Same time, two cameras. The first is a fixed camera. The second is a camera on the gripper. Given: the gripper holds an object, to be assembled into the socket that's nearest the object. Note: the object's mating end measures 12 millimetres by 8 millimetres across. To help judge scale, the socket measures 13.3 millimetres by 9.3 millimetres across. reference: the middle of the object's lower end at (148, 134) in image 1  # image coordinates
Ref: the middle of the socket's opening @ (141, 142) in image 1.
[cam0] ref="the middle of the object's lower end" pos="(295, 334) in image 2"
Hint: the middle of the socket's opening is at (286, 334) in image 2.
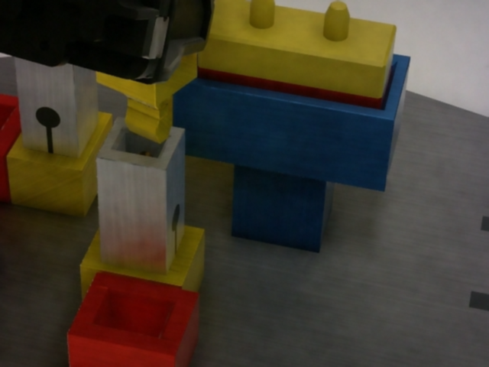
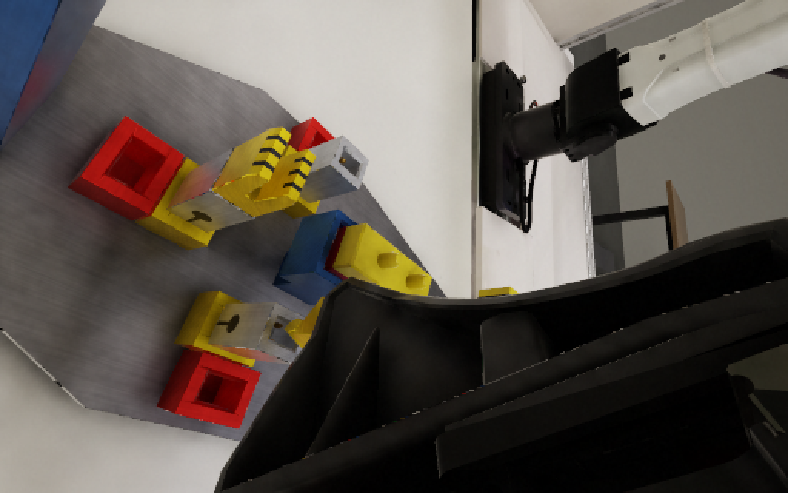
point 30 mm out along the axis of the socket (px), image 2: (331, 336)
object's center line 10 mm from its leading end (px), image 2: (309, 334)
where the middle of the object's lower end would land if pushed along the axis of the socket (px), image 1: (148, 142)
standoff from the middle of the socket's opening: 3 mm
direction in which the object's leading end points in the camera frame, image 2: [-0.75, 0.17, 0.64]
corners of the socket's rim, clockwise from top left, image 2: (277, 316), (303, 328), (294, 351), (268, 340)
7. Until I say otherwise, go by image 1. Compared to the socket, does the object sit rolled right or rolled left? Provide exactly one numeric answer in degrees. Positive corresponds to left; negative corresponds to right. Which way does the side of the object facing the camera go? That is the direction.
21
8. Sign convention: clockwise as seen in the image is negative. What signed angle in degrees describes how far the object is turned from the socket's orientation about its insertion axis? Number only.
-21
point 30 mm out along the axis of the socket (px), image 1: (139, 61)
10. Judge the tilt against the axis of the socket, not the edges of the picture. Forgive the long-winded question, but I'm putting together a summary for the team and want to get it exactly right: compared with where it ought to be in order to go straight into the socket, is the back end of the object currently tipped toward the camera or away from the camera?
Away
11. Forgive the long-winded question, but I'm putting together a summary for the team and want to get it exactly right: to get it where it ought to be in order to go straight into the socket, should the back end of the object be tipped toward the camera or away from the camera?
Toward
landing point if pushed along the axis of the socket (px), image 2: (290, 334)
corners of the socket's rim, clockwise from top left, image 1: (123, 128), (168, 136), (159, 157), (112, 148)
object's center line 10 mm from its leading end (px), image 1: (147, 106)
